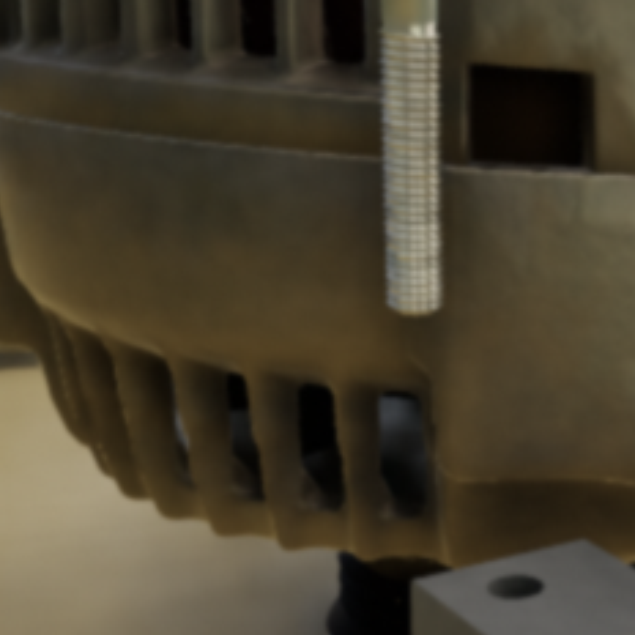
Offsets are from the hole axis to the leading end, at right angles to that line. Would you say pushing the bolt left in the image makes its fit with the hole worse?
Yes
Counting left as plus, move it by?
-8.7 mm
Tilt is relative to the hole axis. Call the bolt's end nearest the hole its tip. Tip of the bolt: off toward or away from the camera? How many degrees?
Away, 7°
